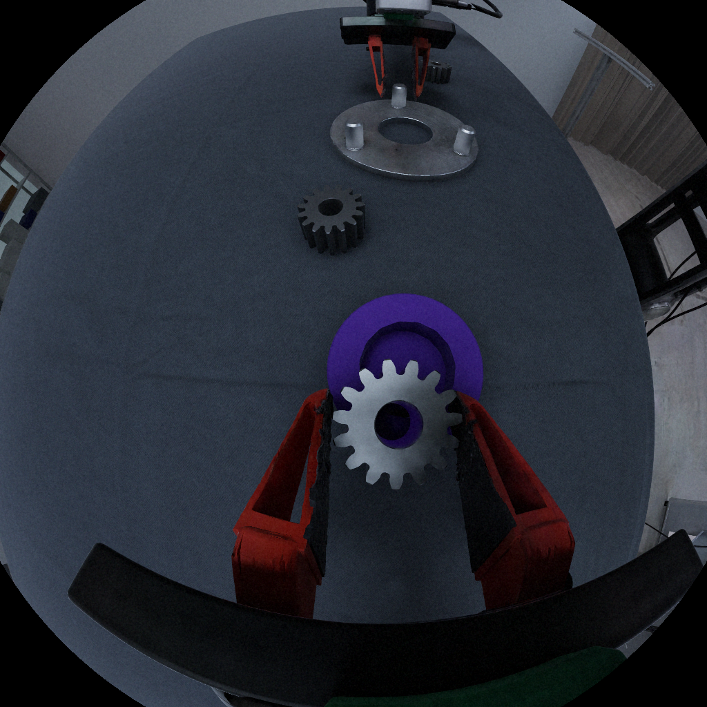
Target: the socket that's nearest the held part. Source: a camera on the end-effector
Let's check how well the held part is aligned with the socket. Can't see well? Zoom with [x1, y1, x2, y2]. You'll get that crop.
[290, 170, 670, 550]
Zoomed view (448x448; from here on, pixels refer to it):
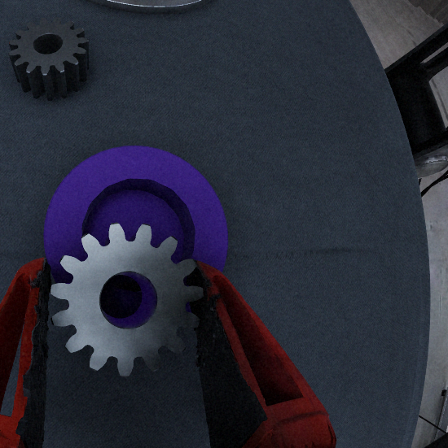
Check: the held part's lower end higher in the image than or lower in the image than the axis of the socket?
lower
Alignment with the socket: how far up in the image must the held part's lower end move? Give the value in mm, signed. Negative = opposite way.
+22.7
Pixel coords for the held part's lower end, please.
(120, 296)
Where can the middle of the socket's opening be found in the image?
(139, 233)
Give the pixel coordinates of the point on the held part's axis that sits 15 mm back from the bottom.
(124, 298)
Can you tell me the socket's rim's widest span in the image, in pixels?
114
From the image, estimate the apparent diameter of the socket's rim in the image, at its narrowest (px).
112
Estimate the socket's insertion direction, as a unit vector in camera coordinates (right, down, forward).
[0.04, 0.21, 0.98]
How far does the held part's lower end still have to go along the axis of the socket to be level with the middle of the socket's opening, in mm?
Unclear when looking along the axis: probably 0 to 11 mm. A side view would help.
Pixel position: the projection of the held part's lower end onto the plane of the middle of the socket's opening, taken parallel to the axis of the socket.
(118, 296)
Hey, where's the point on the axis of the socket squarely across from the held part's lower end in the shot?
(142, 230)
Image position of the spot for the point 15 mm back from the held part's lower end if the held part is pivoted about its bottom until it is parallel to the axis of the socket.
(125, 297)
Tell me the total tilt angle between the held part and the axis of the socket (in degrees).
0.9
